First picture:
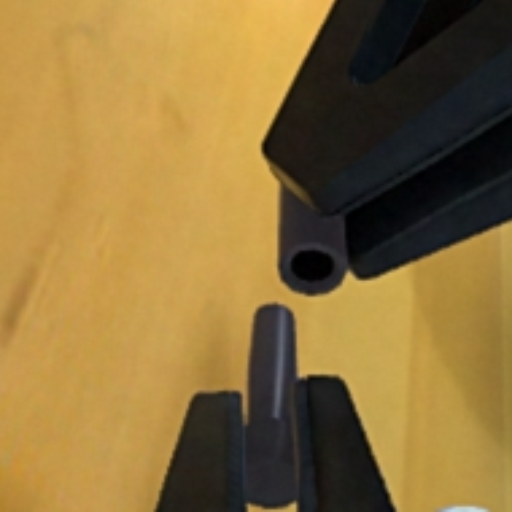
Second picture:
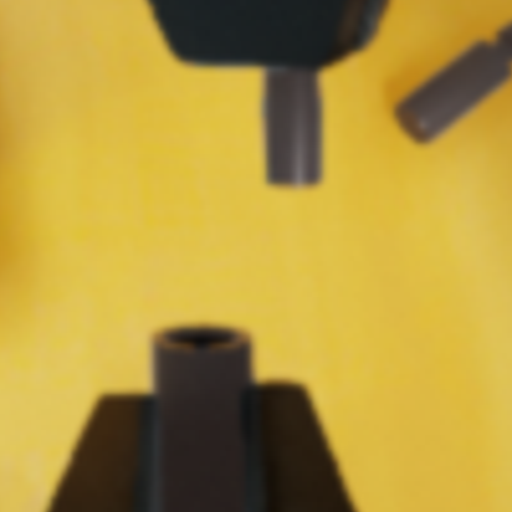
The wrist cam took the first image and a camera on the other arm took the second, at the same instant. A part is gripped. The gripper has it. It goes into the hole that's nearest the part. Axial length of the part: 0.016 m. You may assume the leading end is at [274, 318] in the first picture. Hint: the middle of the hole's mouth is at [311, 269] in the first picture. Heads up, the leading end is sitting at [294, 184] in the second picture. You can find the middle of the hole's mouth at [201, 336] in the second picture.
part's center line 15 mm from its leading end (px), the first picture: [269, 472]
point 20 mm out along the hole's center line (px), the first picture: [315, 443]
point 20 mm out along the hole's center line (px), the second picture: [196, 93]
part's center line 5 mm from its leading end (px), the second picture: [292, 124]
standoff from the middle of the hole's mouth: 12.3 mm
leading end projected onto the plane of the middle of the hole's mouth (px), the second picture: [298, 333]
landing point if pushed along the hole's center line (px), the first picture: [276, 224]

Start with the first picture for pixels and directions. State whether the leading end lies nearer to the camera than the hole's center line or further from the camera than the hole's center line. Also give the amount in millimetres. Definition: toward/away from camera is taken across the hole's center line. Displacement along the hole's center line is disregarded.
nearer, 6.9 mm

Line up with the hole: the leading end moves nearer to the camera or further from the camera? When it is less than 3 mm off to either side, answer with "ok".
further

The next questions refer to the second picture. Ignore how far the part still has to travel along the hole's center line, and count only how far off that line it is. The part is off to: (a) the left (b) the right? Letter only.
b

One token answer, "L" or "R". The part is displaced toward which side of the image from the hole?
R
